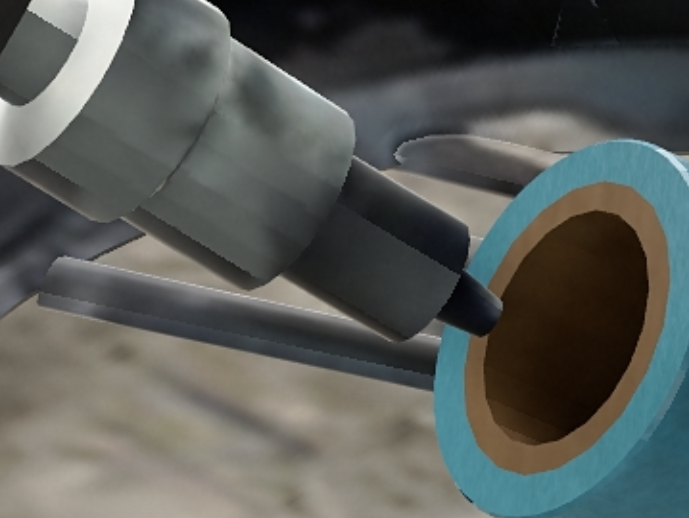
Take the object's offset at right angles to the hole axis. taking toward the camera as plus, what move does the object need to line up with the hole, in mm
+3.7 mm
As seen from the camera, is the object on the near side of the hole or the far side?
far
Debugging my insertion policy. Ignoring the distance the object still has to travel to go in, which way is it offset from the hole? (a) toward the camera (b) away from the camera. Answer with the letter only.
b
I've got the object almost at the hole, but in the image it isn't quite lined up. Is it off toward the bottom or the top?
bottom
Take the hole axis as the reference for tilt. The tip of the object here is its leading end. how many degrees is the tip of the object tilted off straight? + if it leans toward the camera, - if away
+7°
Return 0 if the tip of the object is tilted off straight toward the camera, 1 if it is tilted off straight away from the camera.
0
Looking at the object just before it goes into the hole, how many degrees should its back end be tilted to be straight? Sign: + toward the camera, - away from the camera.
+7°
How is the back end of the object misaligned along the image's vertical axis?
Tilted up
